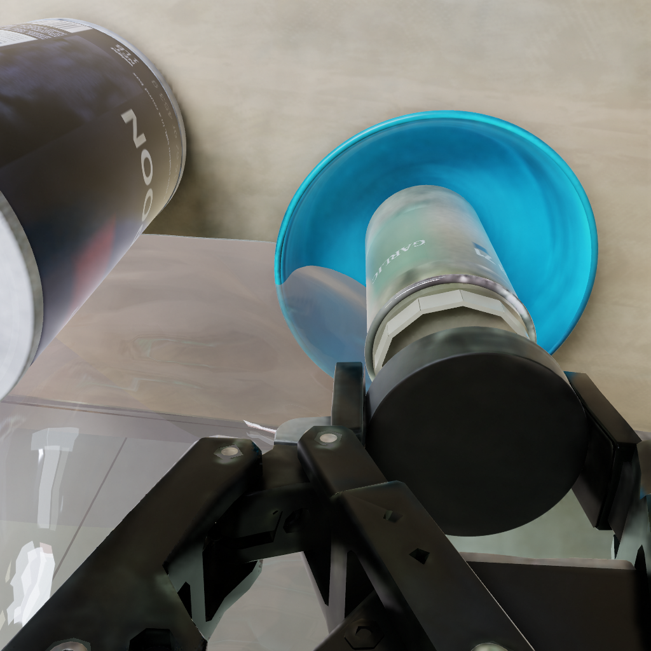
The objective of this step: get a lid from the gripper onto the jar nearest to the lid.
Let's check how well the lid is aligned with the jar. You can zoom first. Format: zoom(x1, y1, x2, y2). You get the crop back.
zoom(300, 260, 650, 610)
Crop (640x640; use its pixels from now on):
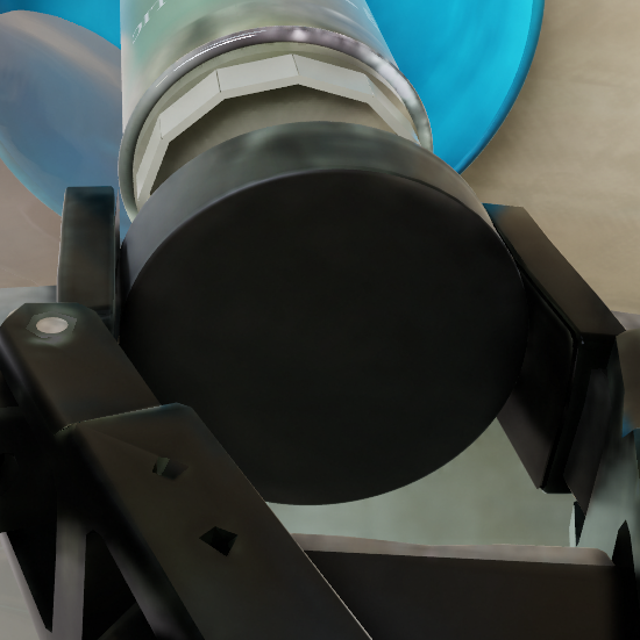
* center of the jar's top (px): (282, 205)
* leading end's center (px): (303, 293)
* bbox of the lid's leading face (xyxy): [112, 120, 498, 445]
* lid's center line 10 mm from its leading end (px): (317, 338)
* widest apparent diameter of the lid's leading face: 389 px
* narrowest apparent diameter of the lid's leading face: 321 px
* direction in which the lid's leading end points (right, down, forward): [0.03, -0.41, 0.91]
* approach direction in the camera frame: [0.04, -0.48, 0.88]
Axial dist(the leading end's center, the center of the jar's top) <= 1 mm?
no
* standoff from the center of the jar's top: 27.2 mm
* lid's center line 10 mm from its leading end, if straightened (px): (316, 343)
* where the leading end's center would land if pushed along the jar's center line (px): (277, 184)
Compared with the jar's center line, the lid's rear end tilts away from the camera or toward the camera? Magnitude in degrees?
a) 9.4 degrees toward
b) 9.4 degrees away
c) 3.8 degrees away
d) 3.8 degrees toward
d
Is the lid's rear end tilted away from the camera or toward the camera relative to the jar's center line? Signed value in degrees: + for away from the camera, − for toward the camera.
-3.8
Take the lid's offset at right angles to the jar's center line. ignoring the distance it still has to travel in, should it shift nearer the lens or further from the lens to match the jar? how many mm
further from the lens, 3.9 mm
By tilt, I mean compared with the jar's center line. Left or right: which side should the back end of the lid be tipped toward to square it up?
Left
